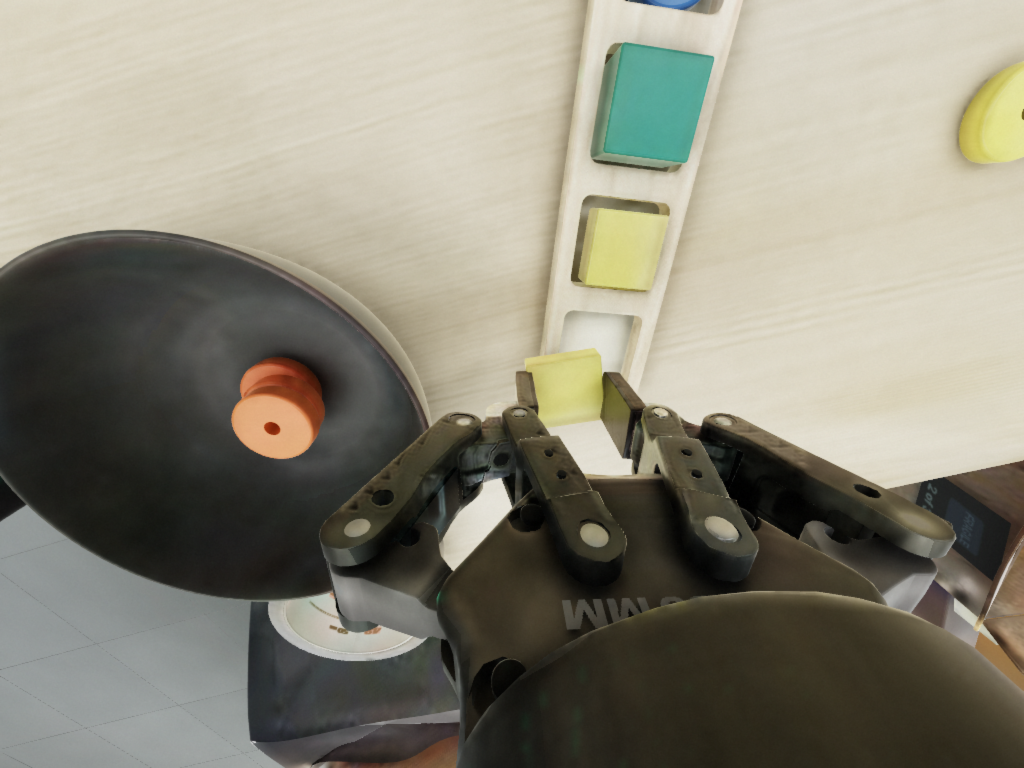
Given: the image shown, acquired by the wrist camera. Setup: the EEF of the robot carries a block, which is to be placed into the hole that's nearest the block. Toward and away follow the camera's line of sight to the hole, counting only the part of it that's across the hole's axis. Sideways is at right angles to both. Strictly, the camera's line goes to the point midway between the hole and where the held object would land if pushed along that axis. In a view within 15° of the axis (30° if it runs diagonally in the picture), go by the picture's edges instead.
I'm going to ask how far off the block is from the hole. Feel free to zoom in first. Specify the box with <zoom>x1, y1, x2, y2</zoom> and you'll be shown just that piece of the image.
<zoom>390, 170, 710, 490</zoom>
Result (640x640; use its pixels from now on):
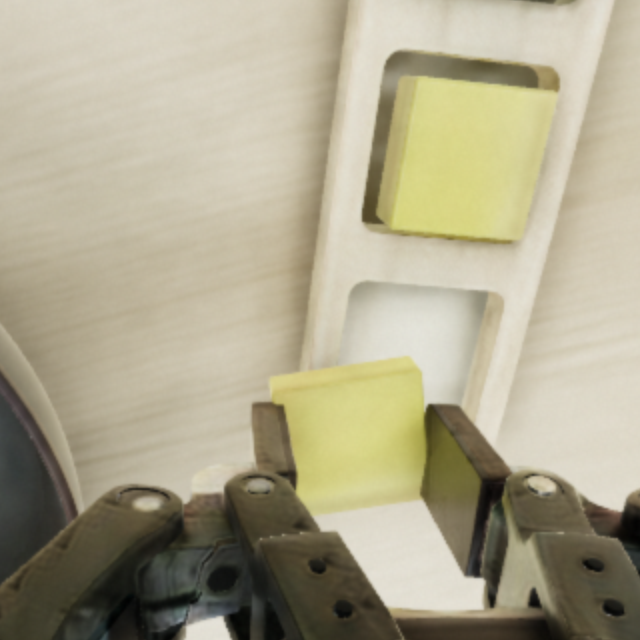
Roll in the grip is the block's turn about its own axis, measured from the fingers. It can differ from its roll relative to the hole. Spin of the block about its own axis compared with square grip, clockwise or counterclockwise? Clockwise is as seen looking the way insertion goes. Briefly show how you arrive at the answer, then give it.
Across its leading end, its midline runs from [277, 439] to [415, 418]
Square in the fingers, that would run from [276, 428] to [415, 429]
So it's rolled about 10° counterclockwise
Answer: counterclockwise
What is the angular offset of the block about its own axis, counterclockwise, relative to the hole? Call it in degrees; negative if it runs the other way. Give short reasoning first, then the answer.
Across its leading end, its midline runs from [277, 439] to [415, 418]
Matched to the hole, that would run from [277, 423] to [414, 433]
So it's rolled about 14° counterclockwise
Answer: 14
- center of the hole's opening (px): [414, 361]
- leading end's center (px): [346, 428]
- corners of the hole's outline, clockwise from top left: [350, 279], [508, 292], [472, 435], [327, 425]
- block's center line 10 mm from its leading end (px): [353, 446]
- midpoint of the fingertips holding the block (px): [349, 441]
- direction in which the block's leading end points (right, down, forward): [-0.03, -0.40, 0.92]
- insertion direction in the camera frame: [-0.05, -0.43, 0.90]
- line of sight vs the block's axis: 26 deg
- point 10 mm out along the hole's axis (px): [425, 375]
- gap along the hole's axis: 21.4 mm
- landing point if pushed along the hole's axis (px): [332, 393]
